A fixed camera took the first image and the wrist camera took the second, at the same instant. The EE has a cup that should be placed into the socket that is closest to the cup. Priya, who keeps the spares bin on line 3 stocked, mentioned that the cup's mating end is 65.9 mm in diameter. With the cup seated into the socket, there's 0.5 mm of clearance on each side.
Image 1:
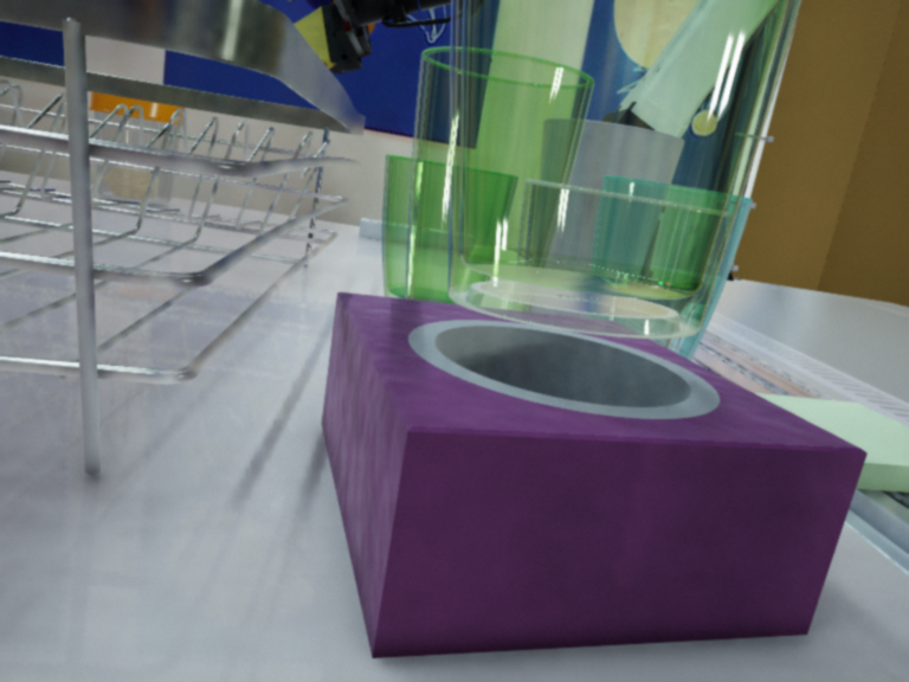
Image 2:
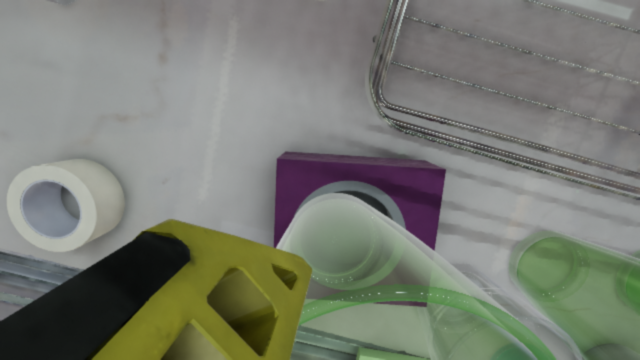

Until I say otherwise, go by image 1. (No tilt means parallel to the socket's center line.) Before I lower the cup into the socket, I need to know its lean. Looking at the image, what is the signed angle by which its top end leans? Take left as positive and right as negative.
3°
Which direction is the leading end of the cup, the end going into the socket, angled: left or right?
right
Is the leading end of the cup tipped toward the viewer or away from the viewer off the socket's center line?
toward
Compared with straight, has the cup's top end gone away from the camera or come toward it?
Away
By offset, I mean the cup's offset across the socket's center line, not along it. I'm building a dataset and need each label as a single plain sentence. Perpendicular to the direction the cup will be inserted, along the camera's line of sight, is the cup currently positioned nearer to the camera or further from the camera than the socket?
It is positioned nearer to the camera.
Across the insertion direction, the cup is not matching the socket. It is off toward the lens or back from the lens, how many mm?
Toward the lens, 10.6 mm.
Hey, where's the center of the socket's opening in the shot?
(560, 360)
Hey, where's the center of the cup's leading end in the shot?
(570, 312)
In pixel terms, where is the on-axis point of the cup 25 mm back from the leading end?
(586, 208)
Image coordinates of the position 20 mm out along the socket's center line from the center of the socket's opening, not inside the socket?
(575, 285)
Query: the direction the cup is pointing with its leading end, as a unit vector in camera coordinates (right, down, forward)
[-0.12, 0.97, 0.20]
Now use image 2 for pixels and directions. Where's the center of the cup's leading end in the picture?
(335, 237)
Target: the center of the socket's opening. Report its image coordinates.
(347, 237)
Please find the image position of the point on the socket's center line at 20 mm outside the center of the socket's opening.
(349, 249)
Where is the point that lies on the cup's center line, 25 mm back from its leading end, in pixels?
(338, 253)
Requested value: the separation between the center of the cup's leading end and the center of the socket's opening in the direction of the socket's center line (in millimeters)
14.8
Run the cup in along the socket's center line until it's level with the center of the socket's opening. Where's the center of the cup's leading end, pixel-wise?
(334, 229)
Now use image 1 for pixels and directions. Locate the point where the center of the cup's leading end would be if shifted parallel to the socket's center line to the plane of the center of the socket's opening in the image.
(558, 370)
